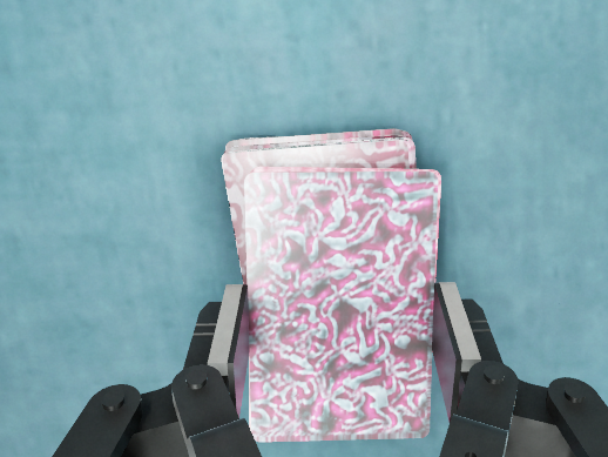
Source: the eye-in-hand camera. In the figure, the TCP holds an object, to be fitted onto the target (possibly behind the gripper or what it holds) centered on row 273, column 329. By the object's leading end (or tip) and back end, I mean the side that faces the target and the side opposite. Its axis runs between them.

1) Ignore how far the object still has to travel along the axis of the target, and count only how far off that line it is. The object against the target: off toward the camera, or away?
away
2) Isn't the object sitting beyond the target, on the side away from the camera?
Yes
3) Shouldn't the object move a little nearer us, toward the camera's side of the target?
Yes
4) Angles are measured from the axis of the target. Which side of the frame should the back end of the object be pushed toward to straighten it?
Left
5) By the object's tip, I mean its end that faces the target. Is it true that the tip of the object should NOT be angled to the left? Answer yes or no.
yes
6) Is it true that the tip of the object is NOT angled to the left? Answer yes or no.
no
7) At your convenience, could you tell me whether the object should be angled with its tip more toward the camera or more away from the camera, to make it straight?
Toward
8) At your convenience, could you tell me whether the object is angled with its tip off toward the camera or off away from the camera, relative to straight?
Away
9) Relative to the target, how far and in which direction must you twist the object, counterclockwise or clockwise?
Twist it 7° counterclockwise.
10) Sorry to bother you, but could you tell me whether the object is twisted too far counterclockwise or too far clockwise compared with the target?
Clockwise
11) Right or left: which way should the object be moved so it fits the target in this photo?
left
